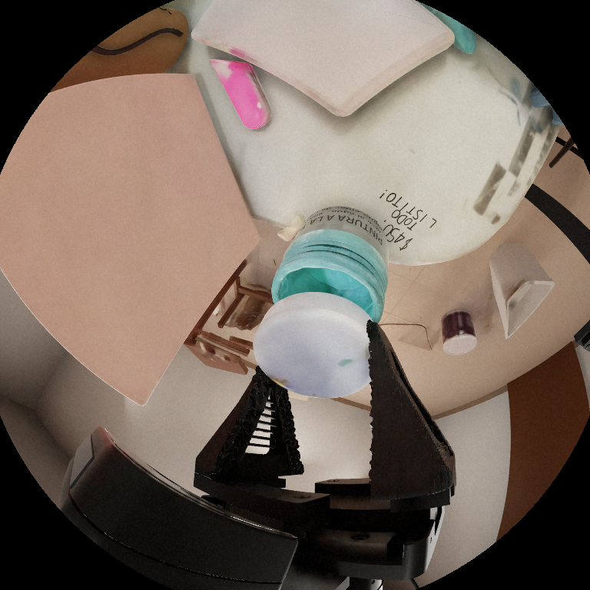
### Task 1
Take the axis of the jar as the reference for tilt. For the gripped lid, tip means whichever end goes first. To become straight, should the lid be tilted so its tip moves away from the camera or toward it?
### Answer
It should be tilted so its tip moves toward the camera.
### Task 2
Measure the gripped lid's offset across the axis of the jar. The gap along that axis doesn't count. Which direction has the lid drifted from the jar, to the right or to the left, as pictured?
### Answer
It has drifted to the right.
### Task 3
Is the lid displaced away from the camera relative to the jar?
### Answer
Yes
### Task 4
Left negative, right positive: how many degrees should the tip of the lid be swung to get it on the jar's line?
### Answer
4°
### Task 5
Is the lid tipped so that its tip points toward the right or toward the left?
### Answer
Its tip points toward the left.
